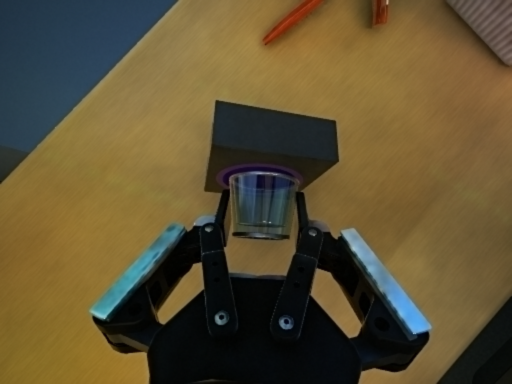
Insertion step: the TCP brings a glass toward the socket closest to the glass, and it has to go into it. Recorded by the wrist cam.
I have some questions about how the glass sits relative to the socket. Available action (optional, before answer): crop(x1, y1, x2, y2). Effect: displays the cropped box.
crop(230, 150, 390, 310)
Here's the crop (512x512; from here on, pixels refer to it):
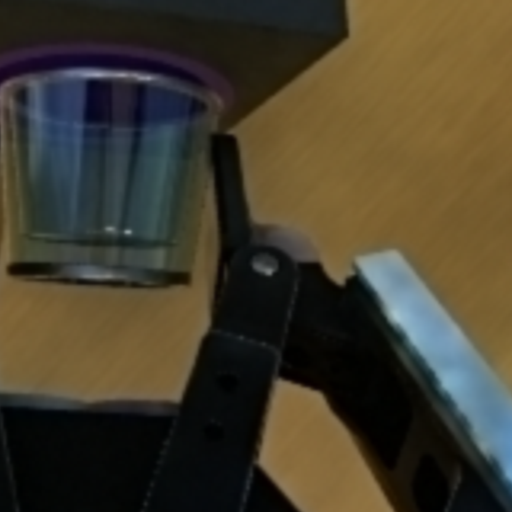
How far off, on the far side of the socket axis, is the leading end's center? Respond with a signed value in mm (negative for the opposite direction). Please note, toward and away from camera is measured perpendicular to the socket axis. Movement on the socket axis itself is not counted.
-10
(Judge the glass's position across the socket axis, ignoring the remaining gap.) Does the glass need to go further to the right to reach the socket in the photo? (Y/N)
N
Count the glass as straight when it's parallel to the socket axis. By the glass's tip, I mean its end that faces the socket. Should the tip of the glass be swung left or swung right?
It should be swung left.
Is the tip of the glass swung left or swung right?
It's swung right.
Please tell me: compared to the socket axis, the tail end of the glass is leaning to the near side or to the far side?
far side
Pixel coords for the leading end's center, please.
(108, 98)
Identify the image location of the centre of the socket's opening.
(94, 101)
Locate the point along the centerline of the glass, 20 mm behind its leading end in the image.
(104, 188)
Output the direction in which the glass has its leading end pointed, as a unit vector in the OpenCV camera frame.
[0.06, -0.98, 0.20]
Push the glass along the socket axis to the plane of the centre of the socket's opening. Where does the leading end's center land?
(109, 86)
